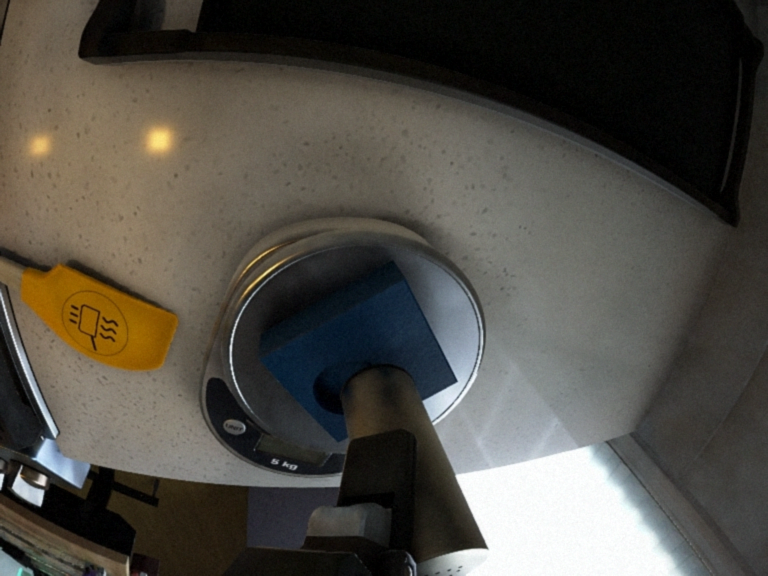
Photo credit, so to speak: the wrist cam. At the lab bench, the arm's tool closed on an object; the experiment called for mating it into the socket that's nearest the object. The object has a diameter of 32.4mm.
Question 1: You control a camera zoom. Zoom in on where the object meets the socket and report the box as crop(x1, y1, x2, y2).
crop(180, 206, 550, 576)
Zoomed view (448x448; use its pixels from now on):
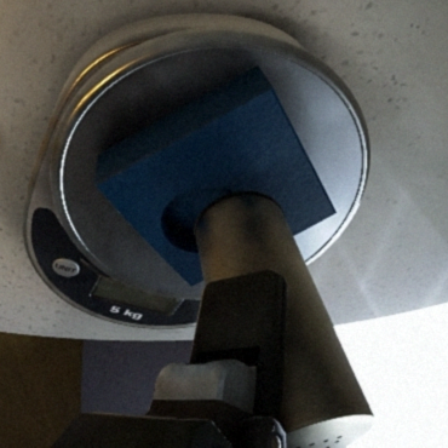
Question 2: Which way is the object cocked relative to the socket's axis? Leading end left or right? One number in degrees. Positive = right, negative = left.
-0.2
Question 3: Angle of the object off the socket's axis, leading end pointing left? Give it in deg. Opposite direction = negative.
0.2
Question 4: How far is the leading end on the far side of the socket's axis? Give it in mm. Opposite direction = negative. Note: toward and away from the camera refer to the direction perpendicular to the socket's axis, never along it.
-6
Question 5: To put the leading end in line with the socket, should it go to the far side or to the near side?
Far side
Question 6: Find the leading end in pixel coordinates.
(239, 227)
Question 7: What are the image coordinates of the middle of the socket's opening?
(205, 221)
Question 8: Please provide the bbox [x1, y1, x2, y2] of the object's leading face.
[194, 190, 284, 259]
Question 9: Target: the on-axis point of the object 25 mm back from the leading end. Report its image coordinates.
(256, 278)
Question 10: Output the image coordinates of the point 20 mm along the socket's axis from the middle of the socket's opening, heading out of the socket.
(213, 258)
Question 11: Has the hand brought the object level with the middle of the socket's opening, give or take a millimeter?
No
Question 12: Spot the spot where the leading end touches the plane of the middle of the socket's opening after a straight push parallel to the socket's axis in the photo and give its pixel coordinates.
(232, 202)
